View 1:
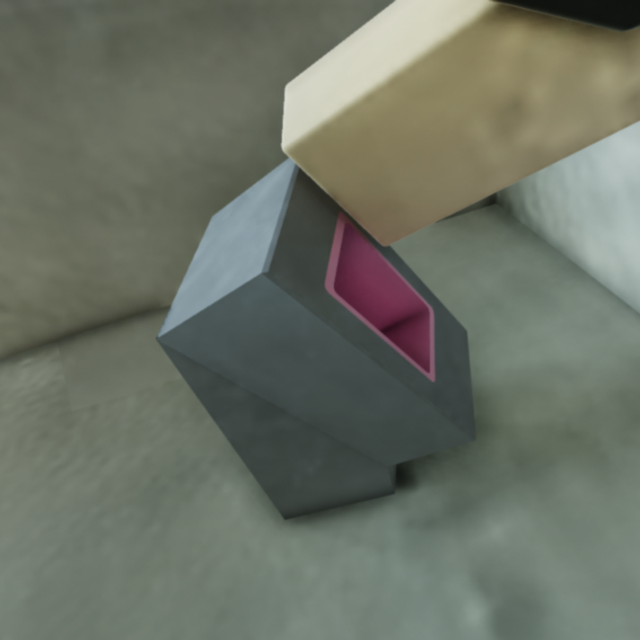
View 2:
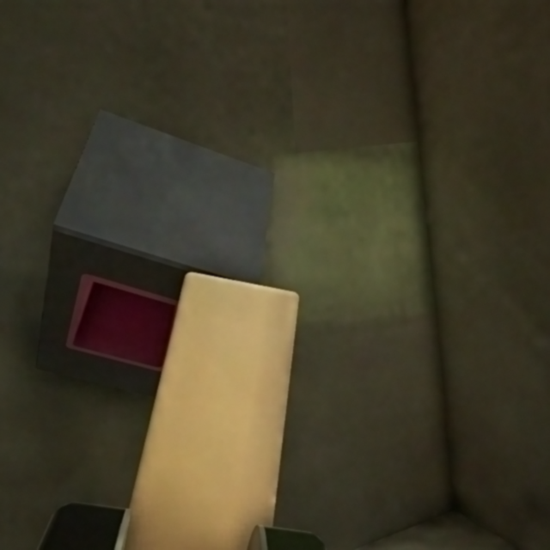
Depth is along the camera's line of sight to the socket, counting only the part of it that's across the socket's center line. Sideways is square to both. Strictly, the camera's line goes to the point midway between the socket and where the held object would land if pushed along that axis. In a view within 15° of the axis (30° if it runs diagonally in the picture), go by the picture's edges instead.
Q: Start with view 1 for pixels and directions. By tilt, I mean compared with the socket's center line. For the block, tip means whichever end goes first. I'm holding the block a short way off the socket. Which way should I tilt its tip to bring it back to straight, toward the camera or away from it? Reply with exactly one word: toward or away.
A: away
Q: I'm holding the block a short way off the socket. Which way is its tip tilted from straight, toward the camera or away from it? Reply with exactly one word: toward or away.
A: toward
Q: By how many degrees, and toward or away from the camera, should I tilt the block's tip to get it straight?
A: 2 degrees, away from the camera.
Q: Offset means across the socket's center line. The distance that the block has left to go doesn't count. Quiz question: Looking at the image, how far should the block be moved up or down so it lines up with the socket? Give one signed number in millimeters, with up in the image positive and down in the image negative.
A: -22.1 mm
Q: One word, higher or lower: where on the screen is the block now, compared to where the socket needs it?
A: higher
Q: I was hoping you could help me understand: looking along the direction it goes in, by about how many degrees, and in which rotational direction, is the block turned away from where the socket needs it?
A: 11° counterclockwise
